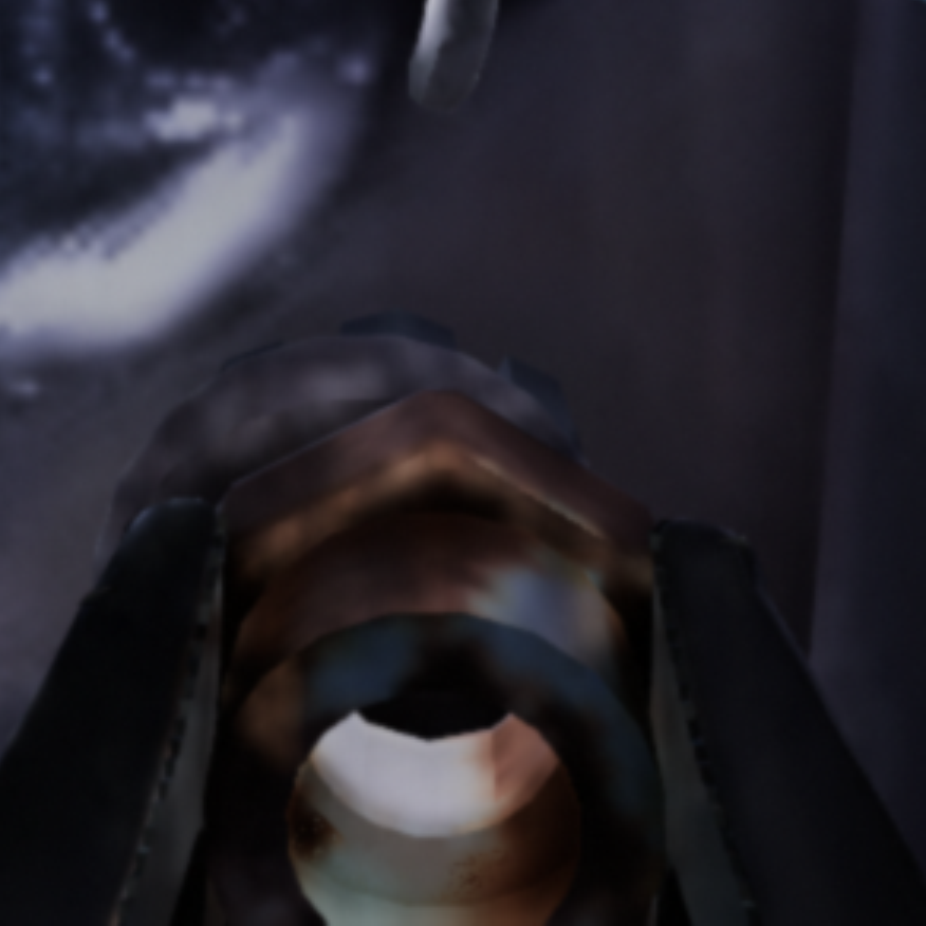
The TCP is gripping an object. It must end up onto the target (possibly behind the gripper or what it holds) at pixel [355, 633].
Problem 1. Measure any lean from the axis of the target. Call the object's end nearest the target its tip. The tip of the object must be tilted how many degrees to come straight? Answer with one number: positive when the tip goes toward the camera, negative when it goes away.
+7°
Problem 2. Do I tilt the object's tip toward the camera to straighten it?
Yes.
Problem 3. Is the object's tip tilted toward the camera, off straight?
No.
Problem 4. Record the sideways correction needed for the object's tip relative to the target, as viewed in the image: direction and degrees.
Left, 3°
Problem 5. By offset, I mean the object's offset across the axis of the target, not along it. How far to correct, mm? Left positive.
5 mm
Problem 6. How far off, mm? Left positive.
-5 mm
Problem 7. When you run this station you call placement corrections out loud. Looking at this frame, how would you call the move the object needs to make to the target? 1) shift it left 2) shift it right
1
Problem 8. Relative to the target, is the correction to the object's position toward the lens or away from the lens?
Away from the lens
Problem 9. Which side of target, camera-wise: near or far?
Near.
